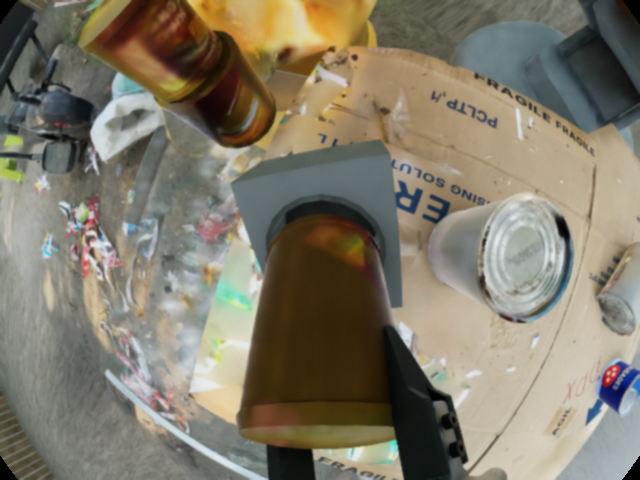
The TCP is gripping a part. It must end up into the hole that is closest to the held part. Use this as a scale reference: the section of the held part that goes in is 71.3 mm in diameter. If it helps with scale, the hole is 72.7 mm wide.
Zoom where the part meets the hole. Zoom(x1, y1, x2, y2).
zoom(170, 140, 510, 480)
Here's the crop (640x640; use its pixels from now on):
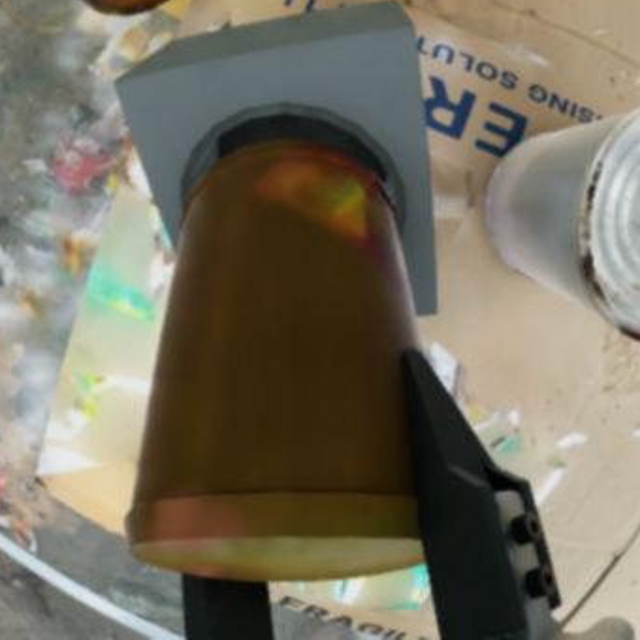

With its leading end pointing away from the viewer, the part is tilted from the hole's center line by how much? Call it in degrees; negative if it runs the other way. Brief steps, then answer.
Leading end at [289, 226]
50 mm back along its center line: [291, 353]
If it were straight, that would be at [266, 334]
The difference has a component of 16.8 px away from the viewer
At about 2.54 px/mm, that's 16.8 / 2.54 = 6.6 mm
Its tail end leans asin(6.6 / 50) = 8° that way, so its leading end points toward the viewer
So: -8

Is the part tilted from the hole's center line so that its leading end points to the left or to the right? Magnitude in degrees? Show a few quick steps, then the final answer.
Leading end at [289, 226]
50 mm back along its center line: [291, 353]
If it were straight, that would be at [266, 334]
The difference has a component of 29.0 px to the right
At about 3.86 px/mm, that's 29.0 / 3.86 = 7.5 mm
Its tail end leans asin(7.5 / 50) = 9° that way, so its leading end points to the left
So: Left, 9°

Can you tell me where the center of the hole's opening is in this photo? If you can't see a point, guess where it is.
[291, 212]

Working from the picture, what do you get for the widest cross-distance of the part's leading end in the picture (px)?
207 px

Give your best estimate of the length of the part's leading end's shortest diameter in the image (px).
154 px

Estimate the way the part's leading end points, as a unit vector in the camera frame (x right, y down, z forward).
[0.00, -0.62, 0.78]

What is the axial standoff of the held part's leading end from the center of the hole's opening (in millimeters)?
7.9 mm

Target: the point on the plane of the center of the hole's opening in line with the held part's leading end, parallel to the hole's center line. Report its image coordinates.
[292, 213]

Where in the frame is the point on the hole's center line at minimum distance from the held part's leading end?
[289, 225]
